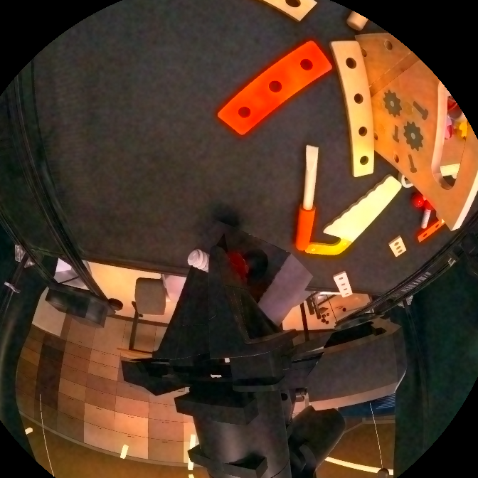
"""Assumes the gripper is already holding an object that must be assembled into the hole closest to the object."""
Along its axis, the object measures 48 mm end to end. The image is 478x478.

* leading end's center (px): (235, 275)
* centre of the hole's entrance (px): (250, 267)
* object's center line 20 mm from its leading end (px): (220, 269)
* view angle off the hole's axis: 46°
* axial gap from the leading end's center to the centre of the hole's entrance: 0.7 cm
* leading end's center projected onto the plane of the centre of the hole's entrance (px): (240, 279)
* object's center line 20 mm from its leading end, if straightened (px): (218, 266)

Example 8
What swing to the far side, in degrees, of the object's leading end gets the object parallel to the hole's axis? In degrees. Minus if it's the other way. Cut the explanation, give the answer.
-12

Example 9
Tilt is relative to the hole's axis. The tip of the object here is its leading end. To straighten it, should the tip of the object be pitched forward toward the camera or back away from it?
The tip should be pitched forward toward the camera.

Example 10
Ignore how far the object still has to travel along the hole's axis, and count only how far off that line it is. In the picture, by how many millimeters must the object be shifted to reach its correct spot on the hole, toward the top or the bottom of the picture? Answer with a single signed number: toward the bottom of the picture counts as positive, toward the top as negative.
-13 mm

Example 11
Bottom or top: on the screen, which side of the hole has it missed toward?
bottom

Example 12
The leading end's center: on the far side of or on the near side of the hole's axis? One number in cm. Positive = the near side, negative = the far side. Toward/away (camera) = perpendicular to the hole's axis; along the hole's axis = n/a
-0.2

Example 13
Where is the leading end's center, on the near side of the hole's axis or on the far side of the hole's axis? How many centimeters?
far side, 0.2 cm
